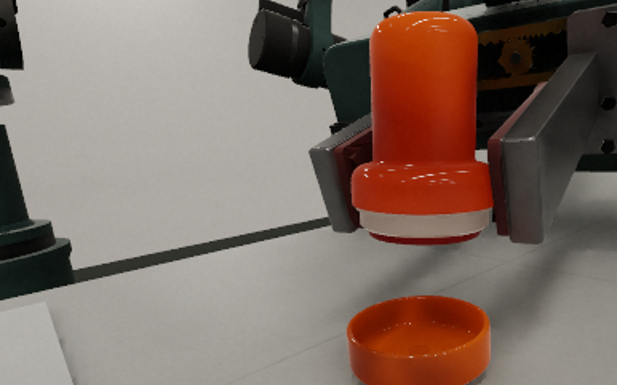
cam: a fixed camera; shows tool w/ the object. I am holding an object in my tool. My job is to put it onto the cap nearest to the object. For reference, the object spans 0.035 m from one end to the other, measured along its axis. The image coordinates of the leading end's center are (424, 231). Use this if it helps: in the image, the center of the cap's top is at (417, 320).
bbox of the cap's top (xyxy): [345, 294, 490, 356]
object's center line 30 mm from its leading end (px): (423, 56)
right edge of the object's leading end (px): (484, 231)
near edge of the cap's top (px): (418, 356)
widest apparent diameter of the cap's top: 145 px
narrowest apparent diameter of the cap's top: 61 px
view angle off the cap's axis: 65.9°
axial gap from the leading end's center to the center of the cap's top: 14.9 mm
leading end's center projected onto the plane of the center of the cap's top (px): (429, 308)
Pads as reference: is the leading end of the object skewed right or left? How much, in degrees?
left, 2.5°
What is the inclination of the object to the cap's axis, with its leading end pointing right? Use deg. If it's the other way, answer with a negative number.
-3.4
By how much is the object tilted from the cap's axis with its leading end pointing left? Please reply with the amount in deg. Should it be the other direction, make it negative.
3.4
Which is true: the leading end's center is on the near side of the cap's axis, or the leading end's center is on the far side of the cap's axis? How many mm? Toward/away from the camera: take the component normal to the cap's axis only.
far side, 5.2 mm
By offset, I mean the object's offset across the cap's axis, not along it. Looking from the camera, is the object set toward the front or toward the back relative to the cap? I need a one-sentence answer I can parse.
It is set toward the back.
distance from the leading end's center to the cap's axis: 5.7 mm
